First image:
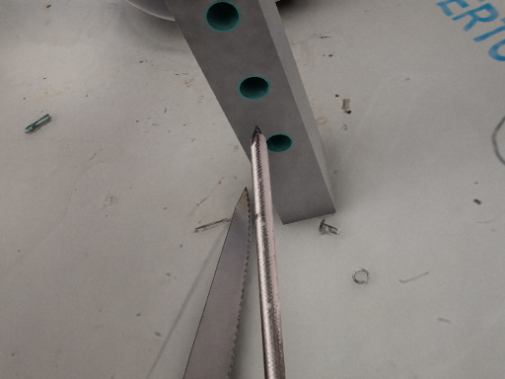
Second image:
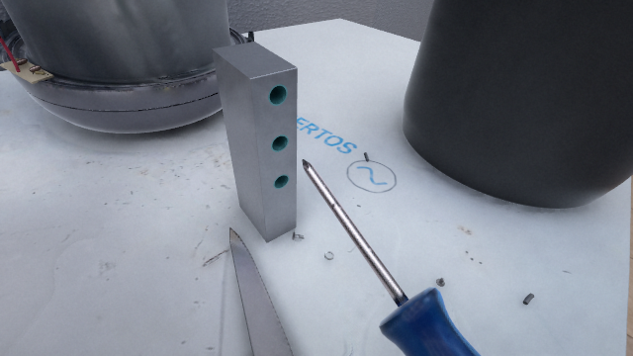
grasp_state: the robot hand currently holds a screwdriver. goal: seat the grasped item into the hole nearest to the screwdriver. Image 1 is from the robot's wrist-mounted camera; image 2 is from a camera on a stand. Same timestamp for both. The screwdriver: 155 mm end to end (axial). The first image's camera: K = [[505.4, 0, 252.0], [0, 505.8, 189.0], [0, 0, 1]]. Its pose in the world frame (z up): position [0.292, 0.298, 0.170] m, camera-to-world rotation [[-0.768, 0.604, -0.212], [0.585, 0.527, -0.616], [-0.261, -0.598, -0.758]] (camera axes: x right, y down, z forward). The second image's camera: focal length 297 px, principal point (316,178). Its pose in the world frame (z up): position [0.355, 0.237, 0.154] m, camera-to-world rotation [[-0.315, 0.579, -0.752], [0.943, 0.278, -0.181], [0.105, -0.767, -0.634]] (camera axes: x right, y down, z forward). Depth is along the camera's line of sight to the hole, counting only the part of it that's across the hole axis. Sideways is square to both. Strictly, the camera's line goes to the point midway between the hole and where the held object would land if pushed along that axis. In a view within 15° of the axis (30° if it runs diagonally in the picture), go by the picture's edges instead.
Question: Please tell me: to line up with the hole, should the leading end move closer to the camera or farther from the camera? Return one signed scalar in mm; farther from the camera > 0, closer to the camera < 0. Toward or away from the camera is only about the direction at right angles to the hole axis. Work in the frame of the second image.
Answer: 1

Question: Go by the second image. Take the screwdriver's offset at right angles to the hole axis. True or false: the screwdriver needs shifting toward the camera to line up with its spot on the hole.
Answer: False

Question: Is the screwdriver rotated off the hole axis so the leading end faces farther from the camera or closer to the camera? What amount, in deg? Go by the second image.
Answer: 8° closer

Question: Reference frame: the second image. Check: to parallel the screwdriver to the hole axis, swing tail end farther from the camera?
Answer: no
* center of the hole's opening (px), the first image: (254,88)
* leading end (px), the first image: (257,126)
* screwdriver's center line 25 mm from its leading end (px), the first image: (262,210)
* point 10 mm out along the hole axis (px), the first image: (255,110)
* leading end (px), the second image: (302,159)
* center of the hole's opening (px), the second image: (279,143)
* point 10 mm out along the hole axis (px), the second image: (291,154)
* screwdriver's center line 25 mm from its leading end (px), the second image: (332,202)
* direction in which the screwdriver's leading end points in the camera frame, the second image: [-0.52, -0.73, 0.45]
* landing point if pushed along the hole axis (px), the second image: (280,139)
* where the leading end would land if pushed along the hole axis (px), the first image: (253,82)

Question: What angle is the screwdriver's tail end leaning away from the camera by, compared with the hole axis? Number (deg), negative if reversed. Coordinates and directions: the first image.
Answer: 13

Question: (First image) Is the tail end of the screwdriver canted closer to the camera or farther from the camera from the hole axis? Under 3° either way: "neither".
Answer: farther
